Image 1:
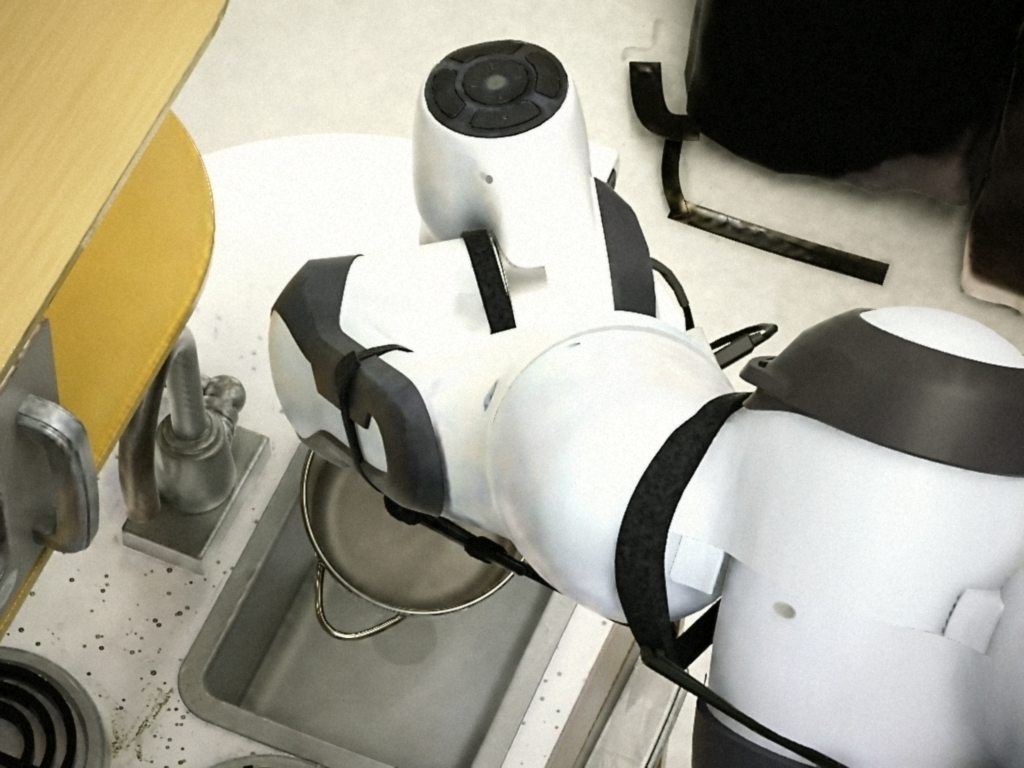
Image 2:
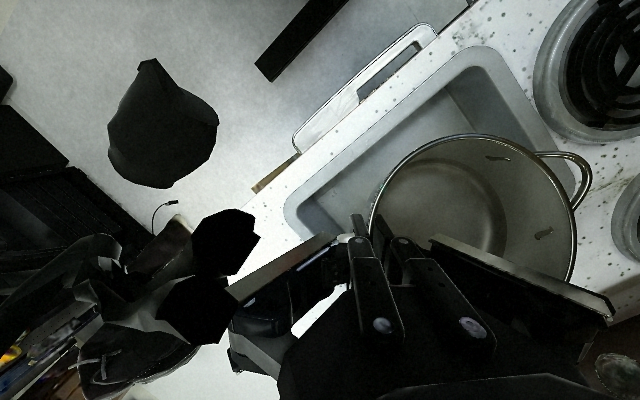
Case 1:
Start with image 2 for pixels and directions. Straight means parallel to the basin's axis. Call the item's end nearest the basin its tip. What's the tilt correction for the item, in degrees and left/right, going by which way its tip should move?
6° right
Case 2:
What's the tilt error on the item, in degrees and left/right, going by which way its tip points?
6° left
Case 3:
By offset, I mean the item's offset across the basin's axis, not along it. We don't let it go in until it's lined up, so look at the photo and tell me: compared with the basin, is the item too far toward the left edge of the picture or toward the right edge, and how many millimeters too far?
Toward the left edge, 7.3 mm
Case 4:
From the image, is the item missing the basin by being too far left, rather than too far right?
Yes
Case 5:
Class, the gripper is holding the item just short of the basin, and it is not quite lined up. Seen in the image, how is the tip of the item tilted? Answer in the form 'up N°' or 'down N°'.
down 19°
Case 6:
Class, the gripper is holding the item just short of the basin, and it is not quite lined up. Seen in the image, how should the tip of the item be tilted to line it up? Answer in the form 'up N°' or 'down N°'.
up 19°
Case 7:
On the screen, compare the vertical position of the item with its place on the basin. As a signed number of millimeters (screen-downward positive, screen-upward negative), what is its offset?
+5.3 mm
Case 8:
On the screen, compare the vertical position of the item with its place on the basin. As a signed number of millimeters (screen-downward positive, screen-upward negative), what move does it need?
-5.3 mm
